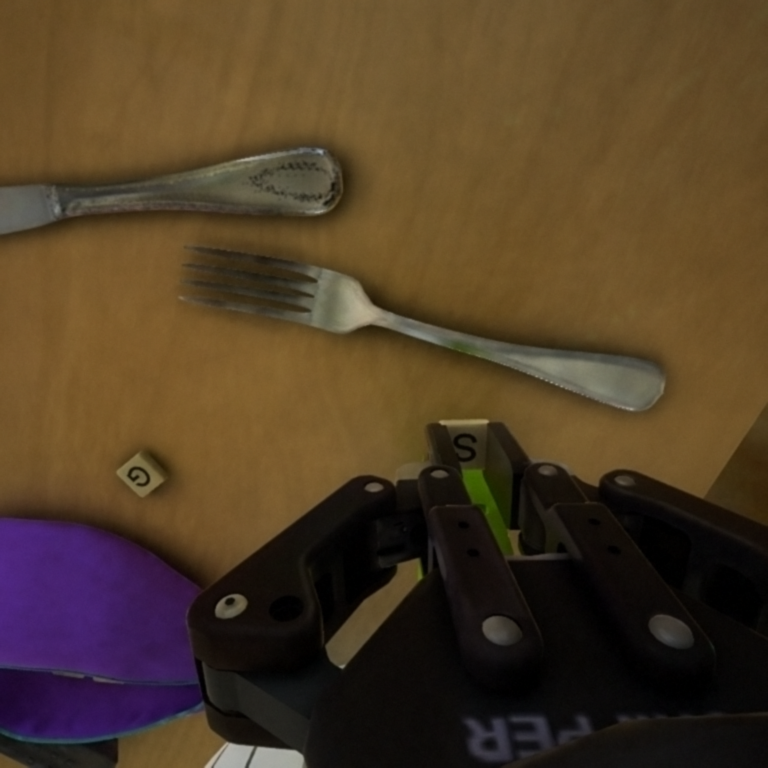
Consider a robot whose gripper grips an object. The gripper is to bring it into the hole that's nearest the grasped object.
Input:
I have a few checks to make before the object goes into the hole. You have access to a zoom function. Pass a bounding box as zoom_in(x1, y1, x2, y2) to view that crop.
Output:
zoom_in(350, 380, 540, 570)
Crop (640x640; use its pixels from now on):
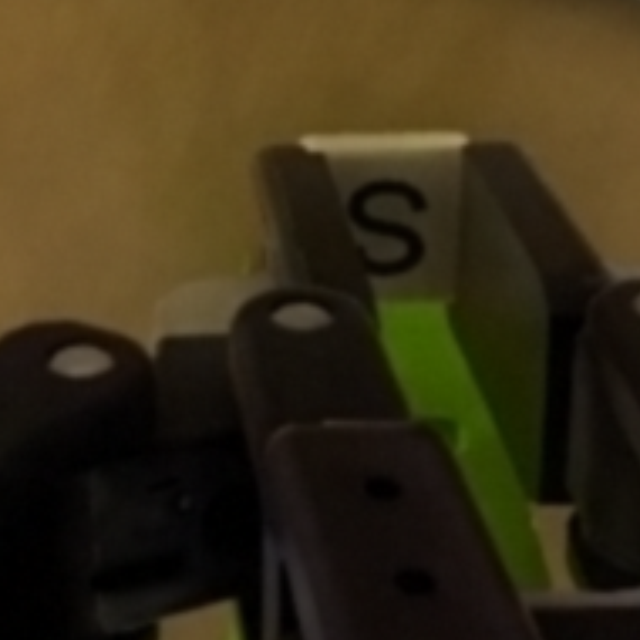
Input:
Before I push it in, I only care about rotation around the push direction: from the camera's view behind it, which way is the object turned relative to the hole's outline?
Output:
Counterclockwise
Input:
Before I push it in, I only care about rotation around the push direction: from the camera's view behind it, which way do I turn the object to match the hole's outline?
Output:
Clockwise
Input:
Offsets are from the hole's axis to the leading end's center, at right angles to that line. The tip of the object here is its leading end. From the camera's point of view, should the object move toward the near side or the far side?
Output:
Toward the far side.
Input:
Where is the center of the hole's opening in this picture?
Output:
(378, 426)
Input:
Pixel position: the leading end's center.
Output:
(378, 296)
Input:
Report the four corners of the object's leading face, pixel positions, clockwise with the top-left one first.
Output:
(291, 288), (457, 284), (468, 305), (297, 309)
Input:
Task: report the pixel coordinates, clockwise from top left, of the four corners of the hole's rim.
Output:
(290, 402), (461, 420), (469, 452), (292, 433)
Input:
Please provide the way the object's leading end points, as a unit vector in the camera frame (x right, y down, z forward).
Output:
[0.01, 0.95, 0.31]
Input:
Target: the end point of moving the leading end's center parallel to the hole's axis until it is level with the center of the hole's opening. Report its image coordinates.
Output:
(356, 453)
